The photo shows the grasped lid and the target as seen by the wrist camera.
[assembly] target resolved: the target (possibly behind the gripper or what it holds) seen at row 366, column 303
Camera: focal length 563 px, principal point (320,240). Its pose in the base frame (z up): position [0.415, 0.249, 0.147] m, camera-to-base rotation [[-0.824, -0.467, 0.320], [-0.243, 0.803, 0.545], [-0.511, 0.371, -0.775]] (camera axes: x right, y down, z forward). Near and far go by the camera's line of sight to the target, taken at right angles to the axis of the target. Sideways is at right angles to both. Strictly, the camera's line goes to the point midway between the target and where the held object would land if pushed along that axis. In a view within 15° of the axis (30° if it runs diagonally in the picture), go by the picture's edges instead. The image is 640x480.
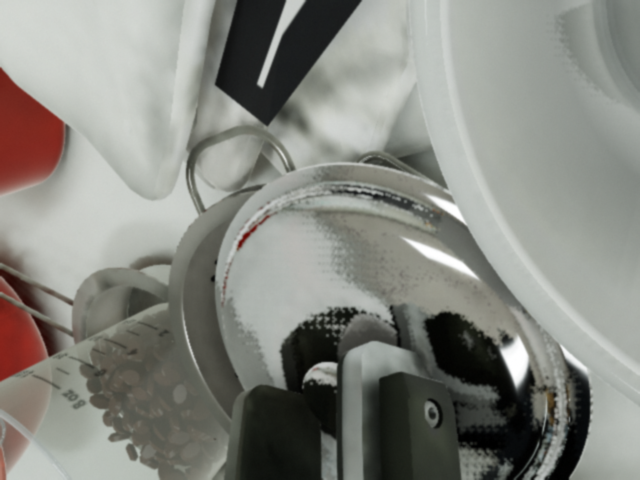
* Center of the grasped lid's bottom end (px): (371,358)
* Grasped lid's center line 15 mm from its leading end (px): (340,393)
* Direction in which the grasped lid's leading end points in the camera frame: [0.53, -0.37, 0.76]
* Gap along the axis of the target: 3 mm
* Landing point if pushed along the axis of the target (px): (377,350)
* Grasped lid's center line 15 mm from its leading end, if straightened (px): (341,394)
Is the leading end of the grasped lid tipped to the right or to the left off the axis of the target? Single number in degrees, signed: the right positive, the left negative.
1
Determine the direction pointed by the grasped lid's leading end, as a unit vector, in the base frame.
[-0.02, -0.01, -1.00]
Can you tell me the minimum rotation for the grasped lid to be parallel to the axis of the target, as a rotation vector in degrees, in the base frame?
[1, -1, 0]
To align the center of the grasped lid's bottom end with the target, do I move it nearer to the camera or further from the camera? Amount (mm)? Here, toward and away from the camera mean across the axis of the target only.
Further, 23 mm
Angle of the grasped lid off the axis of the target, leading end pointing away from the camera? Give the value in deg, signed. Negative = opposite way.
-1
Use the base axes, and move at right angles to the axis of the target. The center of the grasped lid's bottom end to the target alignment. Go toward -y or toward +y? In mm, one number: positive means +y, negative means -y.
19
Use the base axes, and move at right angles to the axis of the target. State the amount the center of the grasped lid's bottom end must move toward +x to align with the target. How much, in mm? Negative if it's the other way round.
17
